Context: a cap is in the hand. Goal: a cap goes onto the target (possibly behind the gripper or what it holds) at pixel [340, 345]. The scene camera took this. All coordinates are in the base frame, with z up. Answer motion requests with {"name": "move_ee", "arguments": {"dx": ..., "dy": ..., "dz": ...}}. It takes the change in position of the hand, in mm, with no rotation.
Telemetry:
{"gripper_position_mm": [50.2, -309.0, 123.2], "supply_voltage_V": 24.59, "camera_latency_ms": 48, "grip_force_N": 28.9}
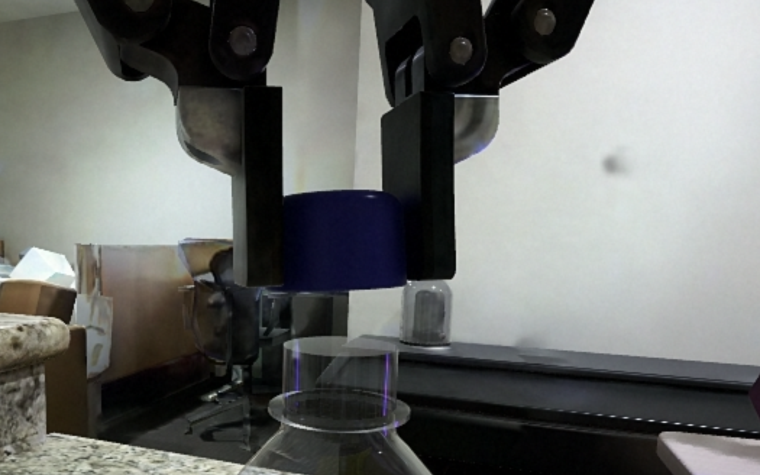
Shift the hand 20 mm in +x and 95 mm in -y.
{"name": "move_ee", "arguments": {"dx": 20.0, "dy": -95.0, "dz": 0.0}}
